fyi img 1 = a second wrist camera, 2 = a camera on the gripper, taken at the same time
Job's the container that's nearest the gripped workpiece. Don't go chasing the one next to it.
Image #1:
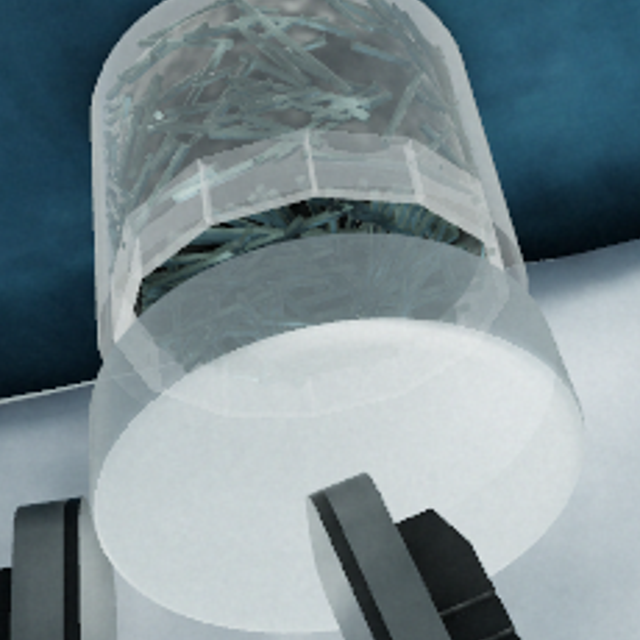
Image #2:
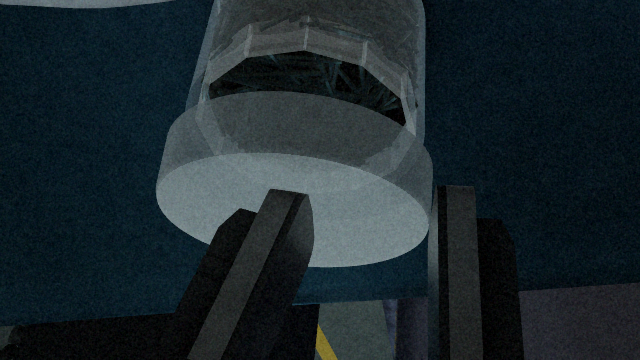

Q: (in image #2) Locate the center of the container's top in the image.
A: [304, 128]
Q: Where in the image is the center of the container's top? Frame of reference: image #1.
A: [315, 316]
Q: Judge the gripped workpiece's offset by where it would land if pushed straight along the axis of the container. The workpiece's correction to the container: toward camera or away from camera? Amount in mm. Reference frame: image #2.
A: Away from camera, 1.9 mm.
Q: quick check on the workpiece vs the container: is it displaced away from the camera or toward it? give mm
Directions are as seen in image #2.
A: toward the camera, 1.9 mm
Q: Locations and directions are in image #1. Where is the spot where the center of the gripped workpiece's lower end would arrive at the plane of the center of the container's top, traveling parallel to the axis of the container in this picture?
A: [314, 325]
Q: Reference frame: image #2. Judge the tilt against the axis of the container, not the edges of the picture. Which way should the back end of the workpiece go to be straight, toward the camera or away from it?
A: Toward the camera, by 11°.
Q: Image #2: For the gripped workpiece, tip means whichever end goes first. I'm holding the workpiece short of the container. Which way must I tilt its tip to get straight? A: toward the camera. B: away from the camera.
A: B
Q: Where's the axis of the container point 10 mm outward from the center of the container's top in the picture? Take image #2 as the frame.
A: [299, 164]
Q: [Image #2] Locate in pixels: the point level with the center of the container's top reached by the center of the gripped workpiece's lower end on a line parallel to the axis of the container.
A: [305, 122]
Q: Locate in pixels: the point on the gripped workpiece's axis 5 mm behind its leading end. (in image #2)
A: [296, 187]
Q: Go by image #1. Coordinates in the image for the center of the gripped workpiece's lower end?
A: [328, 410]
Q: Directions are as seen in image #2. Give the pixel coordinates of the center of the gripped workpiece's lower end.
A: [299, 165]
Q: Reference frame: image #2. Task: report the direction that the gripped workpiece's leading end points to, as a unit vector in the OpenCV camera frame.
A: [0.10, -0.89, 0.45]
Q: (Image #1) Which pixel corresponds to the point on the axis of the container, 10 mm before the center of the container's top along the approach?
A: [326, 388]
